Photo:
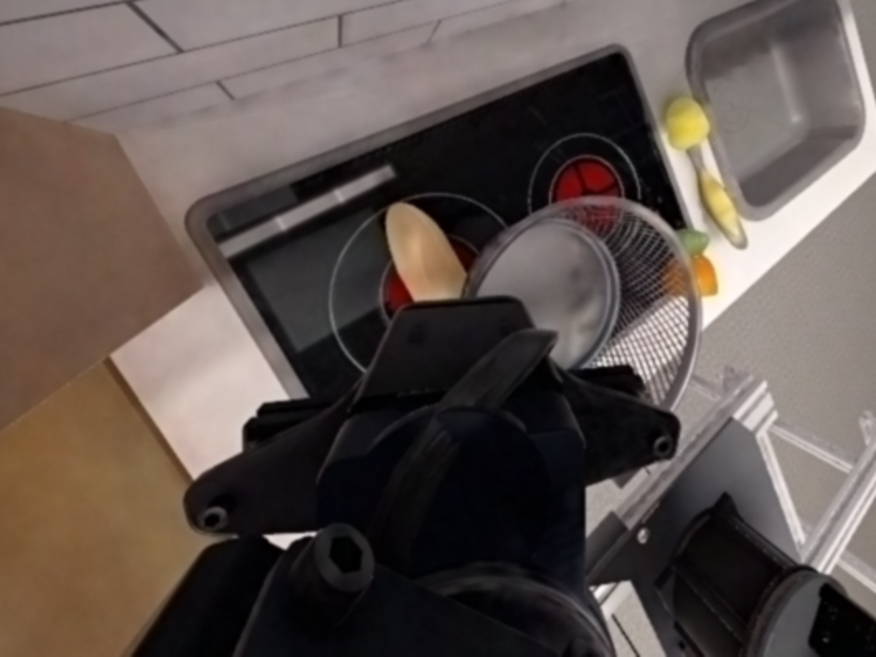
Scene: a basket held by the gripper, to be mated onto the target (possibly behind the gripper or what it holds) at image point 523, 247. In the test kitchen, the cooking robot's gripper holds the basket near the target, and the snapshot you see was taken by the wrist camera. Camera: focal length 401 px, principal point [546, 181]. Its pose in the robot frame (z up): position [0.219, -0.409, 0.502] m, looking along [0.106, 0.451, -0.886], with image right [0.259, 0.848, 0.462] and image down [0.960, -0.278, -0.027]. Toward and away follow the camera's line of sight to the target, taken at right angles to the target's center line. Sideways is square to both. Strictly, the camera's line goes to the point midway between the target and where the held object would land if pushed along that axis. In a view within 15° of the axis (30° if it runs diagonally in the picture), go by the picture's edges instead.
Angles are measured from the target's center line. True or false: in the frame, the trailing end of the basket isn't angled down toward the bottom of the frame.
False
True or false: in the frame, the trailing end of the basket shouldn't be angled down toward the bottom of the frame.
True
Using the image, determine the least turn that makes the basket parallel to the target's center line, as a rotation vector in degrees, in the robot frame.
[-4, -2, 0]
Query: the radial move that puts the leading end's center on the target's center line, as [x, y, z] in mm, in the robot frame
[-14.6, 17.6, 0.0]
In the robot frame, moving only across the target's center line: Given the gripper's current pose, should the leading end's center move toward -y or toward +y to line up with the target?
+y
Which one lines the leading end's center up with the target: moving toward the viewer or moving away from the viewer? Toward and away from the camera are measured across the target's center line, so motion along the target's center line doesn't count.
away
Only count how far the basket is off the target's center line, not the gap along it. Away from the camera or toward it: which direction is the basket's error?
Toward the camera.
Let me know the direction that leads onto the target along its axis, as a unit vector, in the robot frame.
[0.00, 0.00, -1.00]
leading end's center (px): [542, 300]
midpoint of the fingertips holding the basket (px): [461, 343]
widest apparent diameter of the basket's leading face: 174 px
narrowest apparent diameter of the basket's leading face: 148 px
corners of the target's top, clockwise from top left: [198, 215], [622, 48], [702, 266], [384, 524]
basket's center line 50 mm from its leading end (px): [595, 339]
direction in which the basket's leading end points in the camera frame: [-0.41, -0.03, 0.91]
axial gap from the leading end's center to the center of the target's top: 51.7 mm
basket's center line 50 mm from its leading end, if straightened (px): [601, 330]
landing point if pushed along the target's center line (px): [504, 280]
